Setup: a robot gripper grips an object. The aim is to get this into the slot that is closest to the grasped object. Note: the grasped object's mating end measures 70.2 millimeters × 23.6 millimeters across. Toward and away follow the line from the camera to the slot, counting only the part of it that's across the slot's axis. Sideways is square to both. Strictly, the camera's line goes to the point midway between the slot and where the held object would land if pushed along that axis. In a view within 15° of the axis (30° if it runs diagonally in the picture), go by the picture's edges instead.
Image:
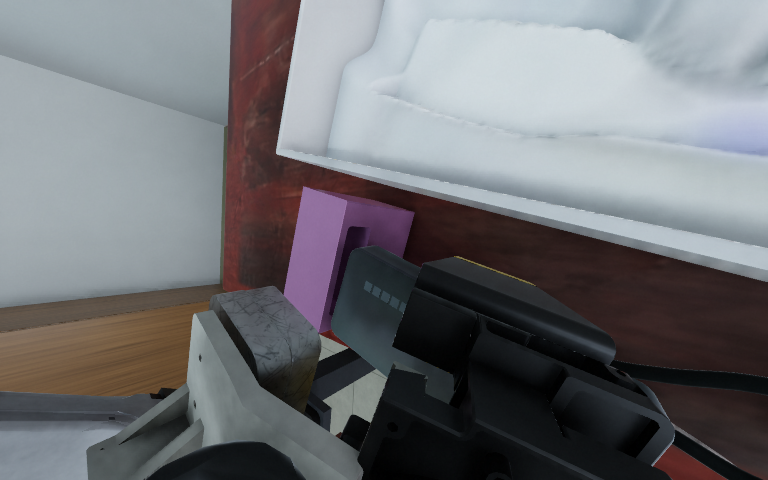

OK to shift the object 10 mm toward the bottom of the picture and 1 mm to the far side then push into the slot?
No. That move goes the wrong way. Swing the object's back end 8.8° to the near side, pivoting on its leading end. Roll it 2.6° clockwise, as seen from its back end. Move the object 10 mm toward the top of the picture and 1 mm to the far side. Then slide it straight in.
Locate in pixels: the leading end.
(349, 285)
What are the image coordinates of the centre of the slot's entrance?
(350, 271)
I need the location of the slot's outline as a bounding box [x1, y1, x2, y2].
[328, 226, 371, 316]
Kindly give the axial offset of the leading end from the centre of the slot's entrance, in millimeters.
7
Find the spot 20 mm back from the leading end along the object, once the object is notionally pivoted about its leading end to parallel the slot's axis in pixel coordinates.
(368, 297)
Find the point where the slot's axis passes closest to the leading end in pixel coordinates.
(356, 275)
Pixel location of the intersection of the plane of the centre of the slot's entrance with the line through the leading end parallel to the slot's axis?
(342, 282)
